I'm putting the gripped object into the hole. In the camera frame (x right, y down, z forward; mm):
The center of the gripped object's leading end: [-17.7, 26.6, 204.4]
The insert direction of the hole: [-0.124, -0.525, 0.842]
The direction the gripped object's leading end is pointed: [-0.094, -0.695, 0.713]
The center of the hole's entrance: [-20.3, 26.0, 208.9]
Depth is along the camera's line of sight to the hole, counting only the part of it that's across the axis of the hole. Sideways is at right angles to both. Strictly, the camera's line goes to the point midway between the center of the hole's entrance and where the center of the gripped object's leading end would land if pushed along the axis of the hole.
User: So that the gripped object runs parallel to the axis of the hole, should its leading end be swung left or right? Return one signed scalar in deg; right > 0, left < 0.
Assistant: -2

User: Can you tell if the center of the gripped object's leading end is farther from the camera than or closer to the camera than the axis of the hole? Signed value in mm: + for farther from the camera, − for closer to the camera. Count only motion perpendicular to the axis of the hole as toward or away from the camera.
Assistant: -1.8

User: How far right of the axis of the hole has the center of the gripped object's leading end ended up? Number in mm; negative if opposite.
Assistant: 2.0

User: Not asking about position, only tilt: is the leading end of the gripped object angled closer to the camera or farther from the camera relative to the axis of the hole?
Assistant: closer
